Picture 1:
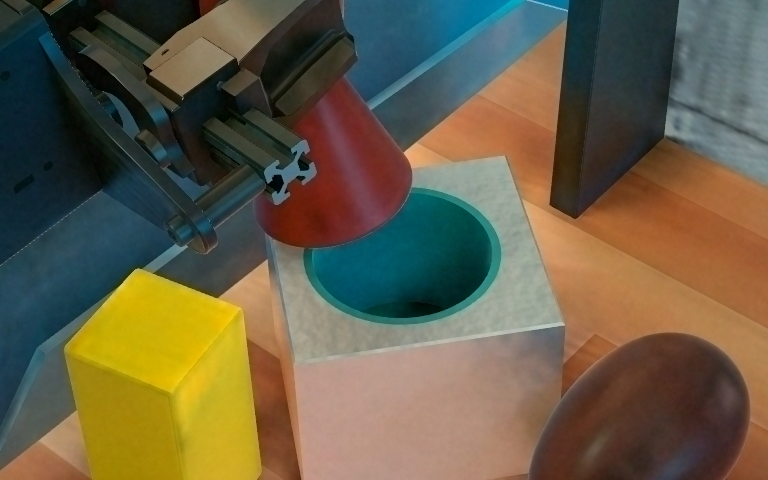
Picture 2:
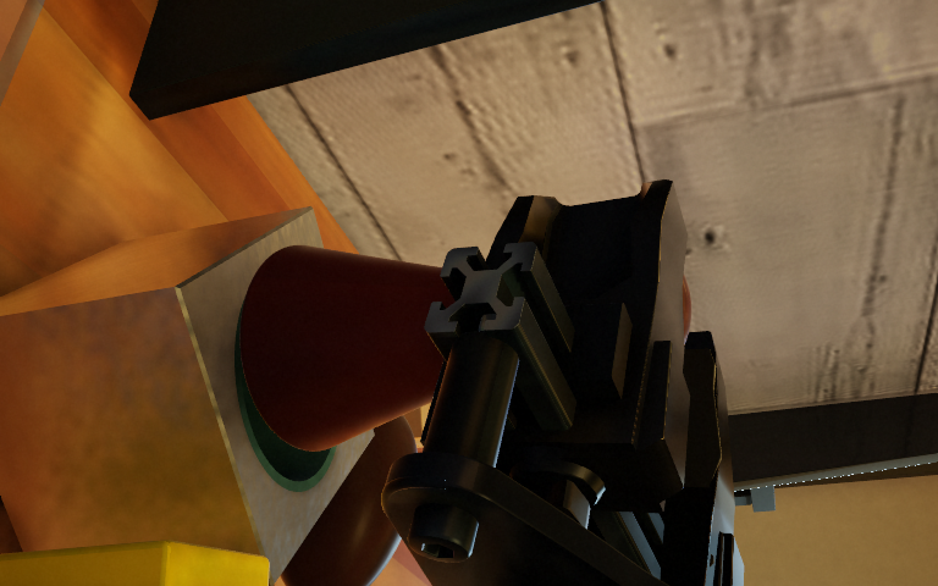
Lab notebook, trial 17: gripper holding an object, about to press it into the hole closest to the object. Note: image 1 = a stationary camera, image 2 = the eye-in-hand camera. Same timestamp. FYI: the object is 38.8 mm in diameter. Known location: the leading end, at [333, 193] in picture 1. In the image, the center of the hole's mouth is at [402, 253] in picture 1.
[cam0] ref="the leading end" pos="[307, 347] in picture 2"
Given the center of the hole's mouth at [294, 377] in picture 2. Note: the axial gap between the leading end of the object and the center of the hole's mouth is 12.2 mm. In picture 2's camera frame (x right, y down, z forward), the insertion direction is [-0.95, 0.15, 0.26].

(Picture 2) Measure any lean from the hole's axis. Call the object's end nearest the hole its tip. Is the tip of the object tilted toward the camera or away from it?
away
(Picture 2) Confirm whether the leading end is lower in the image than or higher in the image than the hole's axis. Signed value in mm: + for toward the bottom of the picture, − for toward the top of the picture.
-6
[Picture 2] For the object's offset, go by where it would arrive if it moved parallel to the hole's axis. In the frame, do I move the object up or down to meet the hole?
down
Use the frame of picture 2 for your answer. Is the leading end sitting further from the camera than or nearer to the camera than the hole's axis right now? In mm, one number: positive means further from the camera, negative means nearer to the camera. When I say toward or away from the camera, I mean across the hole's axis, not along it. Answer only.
-17
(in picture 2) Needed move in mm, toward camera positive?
-17 mm
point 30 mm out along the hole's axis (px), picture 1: [399, 157]
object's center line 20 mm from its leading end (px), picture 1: [312, 129]
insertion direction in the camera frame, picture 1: [0.03, 0.72, 0.69]
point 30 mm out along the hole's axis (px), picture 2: [428, 359]
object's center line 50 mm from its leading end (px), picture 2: [553, 315]
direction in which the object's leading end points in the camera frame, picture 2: [-0.89, 0.13, 0.45]
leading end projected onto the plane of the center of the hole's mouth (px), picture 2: [250, 355]
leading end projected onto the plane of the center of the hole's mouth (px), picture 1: [335, 230]
